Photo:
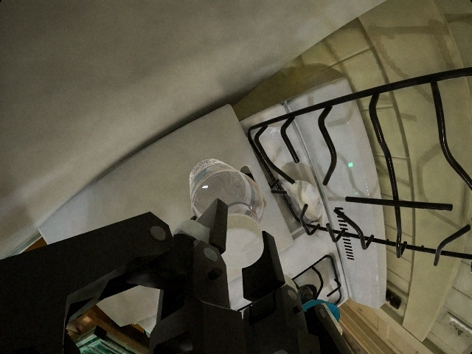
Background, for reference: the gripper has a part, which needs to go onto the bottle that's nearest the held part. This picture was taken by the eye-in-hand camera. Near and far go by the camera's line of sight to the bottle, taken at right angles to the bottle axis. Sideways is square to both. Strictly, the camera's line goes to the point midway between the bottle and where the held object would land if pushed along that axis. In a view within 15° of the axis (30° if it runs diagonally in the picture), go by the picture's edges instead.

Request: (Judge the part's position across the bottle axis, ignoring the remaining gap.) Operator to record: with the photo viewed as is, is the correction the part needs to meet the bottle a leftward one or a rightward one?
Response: Rightward
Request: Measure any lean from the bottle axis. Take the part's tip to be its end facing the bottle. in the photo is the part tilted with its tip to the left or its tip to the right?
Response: right
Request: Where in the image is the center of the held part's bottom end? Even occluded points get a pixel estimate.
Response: (235, 235)
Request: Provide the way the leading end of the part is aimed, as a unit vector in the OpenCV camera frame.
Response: [-0.01, -0.32, 0.95]
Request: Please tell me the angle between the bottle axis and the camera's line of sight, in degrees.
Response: 26°
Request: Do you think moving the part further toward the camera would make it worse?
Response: Yes
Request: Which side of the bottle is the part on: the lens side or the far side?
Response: the lens side
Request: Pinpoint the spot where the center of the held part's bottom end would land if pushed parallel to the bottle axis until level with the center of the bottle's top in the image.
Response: (225, 216)
